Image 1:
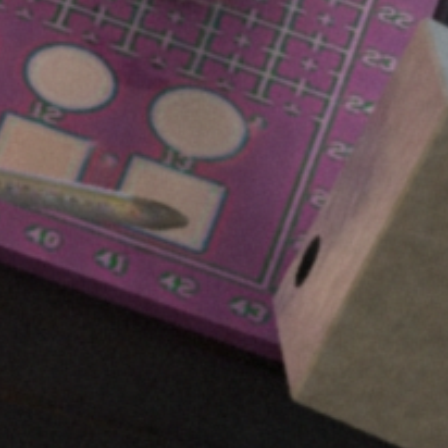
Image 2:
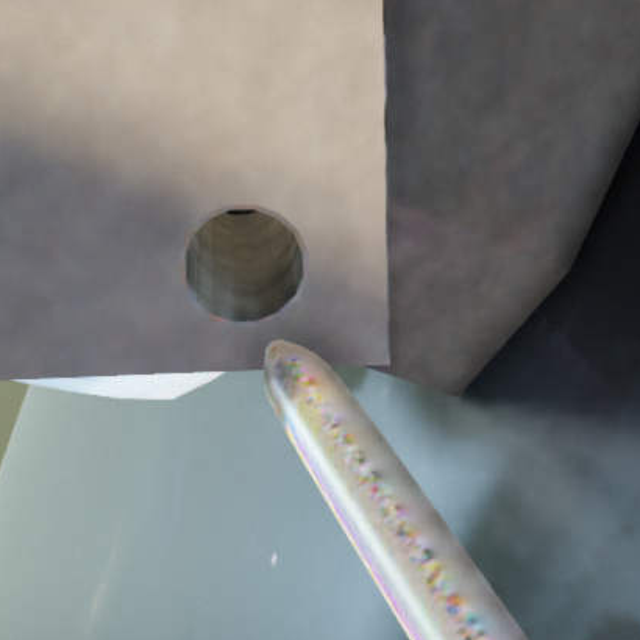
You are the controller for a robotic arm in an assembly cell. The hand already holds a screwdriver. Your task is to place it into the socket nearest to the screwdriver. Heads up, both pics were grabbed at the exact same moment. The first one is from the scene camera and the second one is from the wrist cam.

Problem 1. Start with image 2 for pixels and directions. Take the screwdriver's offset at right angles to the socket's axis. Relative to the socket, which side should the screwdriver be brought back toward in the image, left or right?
Left
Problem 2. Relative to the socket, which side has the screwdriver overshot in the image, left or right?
Right
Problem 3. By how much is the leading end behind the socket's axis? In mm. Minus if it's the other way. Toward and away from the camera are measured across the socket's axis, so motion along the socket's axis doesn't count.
-0.5
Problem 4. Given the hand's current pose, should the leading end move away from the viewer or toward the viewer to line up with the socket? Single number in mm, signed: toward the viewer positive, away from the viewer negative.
-0.5
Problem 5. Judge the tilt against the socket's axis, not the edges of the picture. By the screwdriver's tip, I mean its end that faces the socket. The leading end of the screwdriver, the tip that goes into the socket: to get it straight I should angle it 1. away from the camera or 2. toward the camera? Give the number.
1
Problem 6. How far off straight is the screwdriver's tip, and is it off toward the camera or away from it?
11°, toward the camera
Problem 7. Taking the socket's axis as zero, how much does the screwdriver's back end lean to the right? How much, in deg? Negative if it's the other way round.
15
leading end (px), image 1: (189, 222)
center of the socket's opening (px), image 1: (307, 261)
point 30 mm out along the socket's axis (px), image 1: (96, 167)
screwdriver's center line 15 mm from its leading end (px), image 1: (73, 197)
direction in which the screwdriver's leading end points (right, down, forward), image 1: [0.97, 0.22, -0.07]
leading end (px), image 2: (275, 346)
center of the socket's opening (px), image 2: (243, 266)
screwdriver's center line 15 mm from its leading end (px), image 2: (368, 496)
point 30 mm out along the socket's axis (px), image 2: (252, 460)
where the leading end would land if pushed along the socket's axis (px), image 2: (267, 256)
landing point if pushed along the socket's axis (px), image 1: (302, 272)
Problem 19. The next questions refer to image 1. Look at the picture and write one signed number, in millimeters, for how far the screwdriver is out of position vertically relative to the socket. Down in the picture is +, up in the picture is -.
+1.6 mm
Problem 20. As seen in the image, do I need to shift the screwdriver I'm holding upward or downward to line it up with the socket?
upward
